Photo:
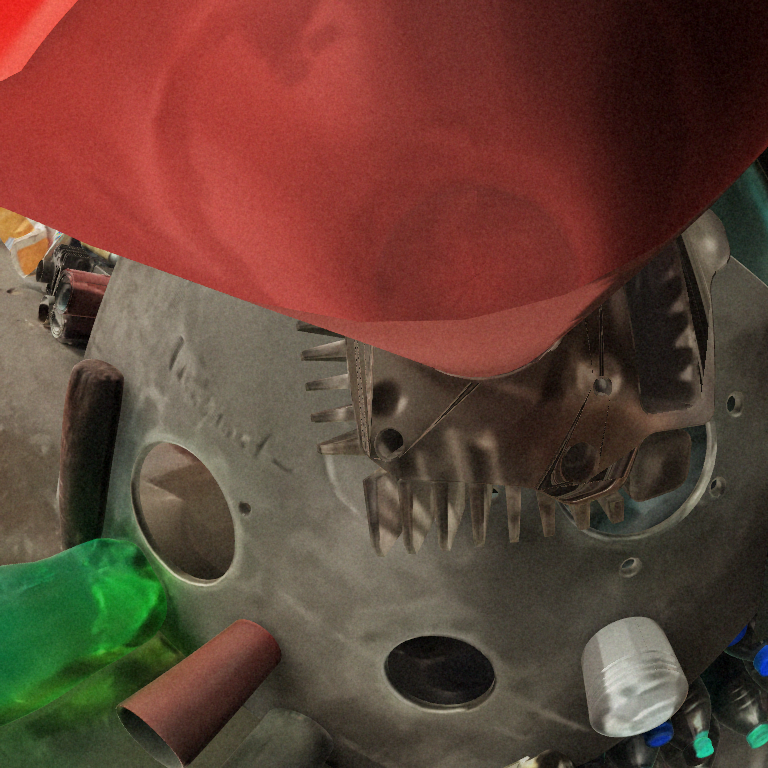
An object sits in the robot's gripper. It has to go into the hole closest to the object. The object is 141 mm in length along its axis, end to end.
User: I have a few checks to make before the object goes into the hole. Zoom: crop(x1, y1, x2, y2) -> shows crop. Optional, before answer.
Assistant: crop(210, 30, 600, 420)
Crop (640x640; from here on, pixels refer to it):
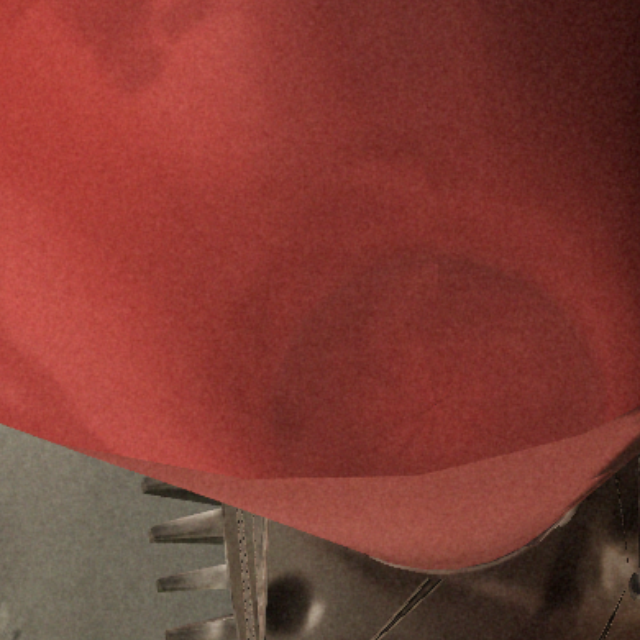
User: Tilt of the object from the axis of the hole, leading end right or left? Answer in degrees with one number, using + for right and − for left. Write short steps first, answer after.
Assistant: Leading end at (434, 404)
50 mm back along its center line: (387, 202)
If it were straight, that would be at (370, 244)
The difference has a component of 19.0 px right
At about 14.57 px/mm, that's 19.0 / 14.57 = 1.3 mm
Its tail end leans asin(1.3 / 50) = 1° that way, so its leading end points left
So: -1
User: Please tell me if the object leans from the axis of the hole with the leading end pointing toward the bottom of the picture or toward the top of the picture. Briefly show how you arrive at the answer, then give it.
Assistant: Leading end at (434, 404)
50 mm back along its center line: (387, 202)
If it were straight, that would be at (370, 244)
The difference has a component of 41.0 px toward the top of the picture
At about 12.33 px/mm, that's 41.0 / 12.33 = 3.3 mm
Its tail end leans asin(3.3 / 50) = 4° that way, so its leading end points toward the bottom of the picture
So: down
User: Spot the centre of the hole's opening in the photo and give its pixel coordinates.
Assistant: (437, 407)
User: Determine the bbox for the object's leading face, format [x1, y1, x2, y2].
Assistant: [276, 260, 598, 569]
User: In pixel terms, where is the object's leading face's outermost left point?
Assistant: (275, 411)
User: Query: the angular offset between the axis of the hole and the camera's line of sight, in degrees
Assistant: 13 degrees
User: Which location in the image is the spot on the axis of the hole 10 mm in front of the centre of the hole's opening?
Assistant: (431, 390)
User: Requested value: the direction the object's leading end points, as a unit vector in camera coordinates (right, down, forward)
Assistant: [0.28, 0.03, 0.96]
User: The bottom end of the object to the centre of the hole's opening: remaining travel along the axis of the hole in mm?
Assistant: Unclear from nearly end-on: probably 1 to 12 mm. A look from the side would settle it.
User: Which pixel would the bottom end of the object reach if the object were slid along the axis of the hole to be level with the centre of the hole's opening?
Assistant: (436, 408)
